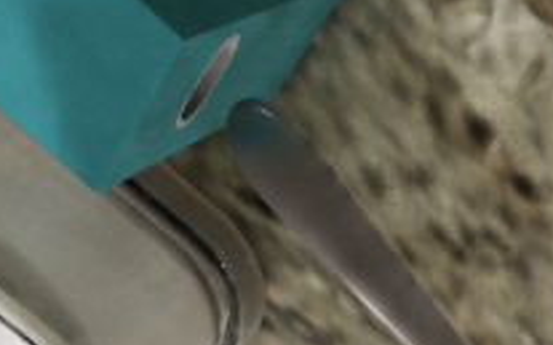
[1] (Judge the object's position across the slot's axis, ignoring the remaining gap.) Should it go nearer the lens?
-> Yes
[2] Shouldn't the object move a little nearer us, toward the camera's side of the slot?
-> Yes
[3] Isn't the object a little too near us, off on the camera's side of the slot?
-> No
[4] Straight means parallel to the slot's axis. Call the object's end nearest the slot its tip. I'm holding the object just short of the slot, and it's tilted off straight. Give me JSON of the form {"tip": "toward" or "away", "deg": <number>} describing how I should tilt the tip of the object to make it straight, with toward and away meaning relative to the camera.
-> {"tip": "toward", "deg": 9}
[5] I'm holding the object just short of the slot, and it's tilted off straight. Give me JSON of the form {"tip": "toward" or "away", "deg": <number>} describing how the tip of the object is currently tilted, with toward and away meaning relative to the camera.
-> {"tip": "away", "deg": 9}
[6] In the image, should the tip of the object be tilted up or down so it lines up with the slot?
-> down
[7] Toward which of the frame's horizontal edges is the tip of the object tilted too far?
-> Toward the top edge
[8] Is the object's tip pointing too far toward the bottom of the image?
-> No
